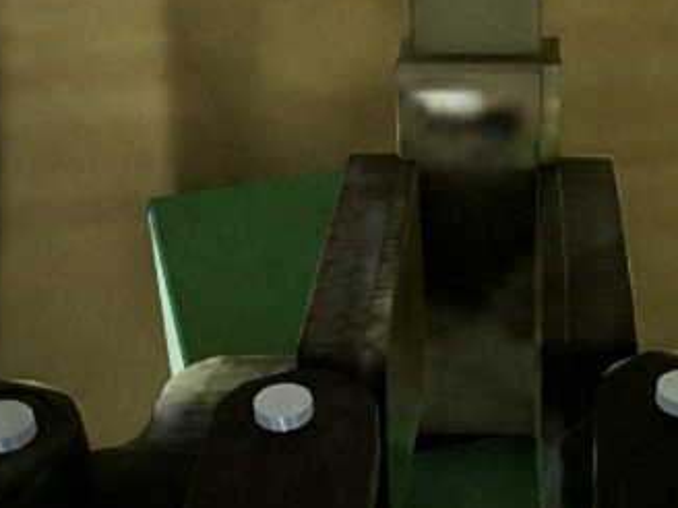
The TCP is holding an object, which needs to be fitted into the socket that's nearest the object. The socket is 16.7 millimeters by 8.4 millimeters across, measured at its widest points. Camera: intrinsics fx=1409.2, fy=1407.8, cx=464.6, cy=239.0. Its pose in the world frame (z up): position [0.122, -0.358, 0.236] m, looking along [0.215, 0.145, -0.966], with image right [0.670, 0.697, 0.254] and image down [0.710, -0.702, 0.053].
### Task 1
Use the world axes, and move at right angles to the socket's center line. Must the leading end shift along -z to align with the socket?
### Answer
yes
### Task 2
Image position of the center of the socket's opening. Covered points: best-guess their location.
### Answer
(465, 419)
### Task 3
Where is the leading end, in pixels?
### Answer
(481, 418)
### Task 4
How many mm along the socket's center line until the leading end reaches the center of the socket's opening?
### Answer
0.5 mm
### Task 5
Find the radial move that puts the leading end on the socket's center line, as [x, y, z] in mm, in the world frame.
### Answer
[-1.3, -1.0, -0.9]
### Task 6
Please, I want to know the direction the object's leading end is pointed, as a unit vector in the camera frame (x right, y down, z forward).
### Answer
[0.01, 0.85, 0.52]
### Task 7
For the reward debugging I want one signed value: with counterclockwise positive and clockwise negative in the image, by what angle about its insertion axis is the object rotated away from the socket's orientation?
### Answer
-19°
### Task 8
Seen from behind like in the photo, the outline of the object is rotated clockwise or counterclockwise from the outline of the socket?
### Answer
clockwise
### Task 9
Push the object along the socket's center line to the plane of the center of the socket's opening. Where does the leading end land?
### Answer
(481, 421)
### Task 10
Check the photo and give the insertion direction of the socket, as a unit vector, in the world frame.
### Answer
[0.73, -0.52, -0.44]
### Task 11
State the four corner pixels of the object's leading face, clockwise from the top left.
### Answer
(413, 397), (551, 399), (552, 439), (409, 438)
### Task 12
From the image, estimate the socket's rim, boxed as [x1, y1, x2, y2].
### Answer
[382, 383, 549, 456]
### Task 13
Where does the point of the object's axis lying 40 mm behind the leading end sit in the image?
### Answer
(478, 85)
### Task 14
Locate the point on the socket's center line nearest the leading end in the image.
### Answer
(465, 415)
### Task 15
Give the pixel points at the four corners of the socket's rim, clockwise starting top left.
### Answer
(382, 410), (524, 383), (549, 427), (401, 456)
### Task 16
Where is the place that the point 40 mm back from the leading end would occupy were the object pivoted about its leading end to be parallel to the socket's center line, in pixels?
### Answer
(479, 83)
